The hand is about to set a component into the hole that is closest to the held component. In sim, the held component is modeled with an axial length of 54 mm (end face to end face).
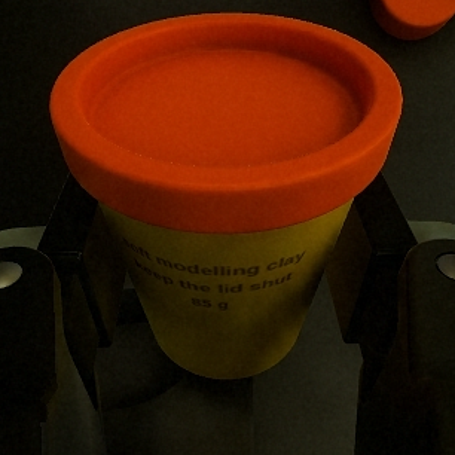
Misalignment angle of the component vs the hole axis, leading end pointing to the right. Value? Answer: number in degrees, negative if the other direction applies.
+1

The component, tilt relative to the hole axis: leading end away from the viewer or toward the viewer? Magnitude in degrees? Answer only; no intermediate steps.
11 degrees away
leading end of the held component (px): [226, 311]
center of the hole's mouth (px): [120, 340]
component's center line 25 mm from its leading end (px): [225, 233]
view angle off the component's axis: 38 degrees
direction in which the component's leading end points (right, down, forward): [0.02, 0.60, 0.80]
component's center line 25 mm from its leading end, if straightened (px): [224, 219]
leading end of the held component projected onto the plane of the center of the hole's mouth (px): [226, 337]
